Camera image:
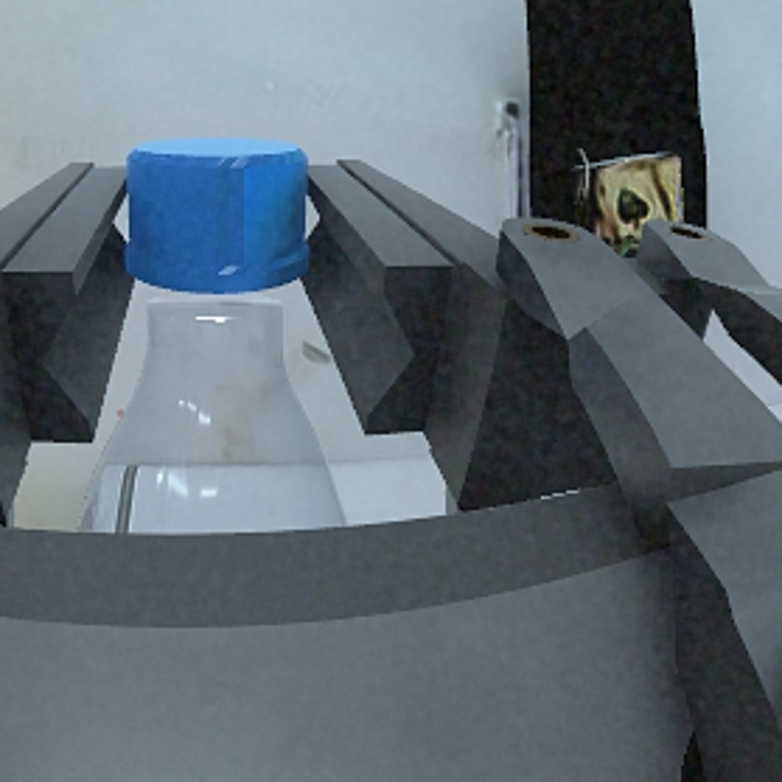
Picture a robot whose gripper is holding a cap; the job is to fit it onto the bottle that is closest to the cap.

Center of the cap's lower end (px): (217, 262)
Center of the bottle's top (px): (214, 303)
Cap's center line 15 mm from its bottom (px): (217, 179)
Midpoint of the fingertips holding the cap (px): (216, 219)
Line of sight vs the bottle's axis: 78°
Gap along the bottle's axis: 8.6 mm
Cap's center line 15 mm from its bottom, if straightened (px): (217, 178)
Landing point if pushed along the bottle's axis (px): (217, 309)
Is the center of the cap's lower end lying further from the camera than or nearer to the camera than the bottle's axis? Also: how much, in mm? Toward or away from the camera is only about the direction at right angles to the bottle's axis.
Hard to tell from this view: somewhere between 7.0 mm nearer and 5.0 mm further. I'd look again from closer, or from another side.
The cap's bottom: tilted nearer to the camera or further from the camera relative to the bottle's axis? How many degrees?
10° further
